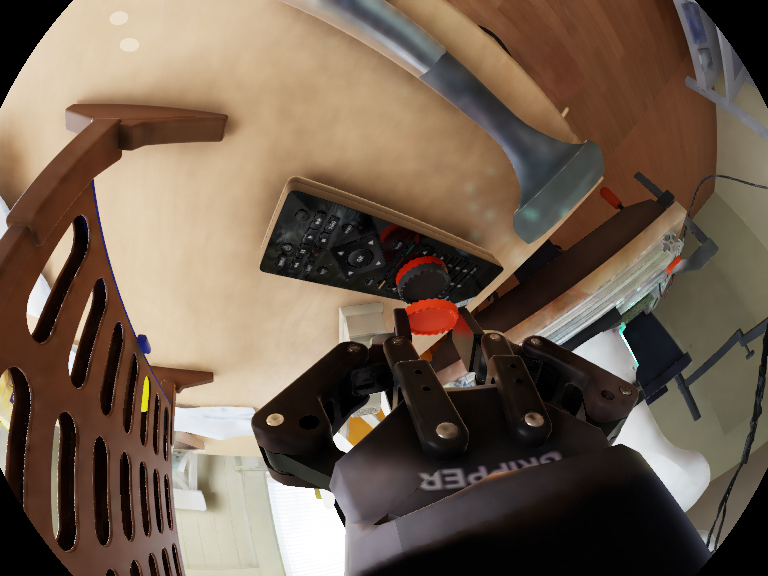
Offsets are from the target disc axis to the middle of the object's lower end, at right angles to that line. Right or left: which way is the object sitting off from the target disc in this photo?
left
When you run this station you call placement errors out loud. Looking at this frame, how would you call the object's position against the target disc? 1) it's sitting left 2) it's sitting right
1
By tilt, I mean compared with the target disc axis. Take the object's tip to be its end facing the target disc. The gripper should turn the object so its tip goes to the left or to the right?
So the tip goes to the left.
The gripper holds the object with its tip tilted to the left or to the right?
The tip is tilted to the right.
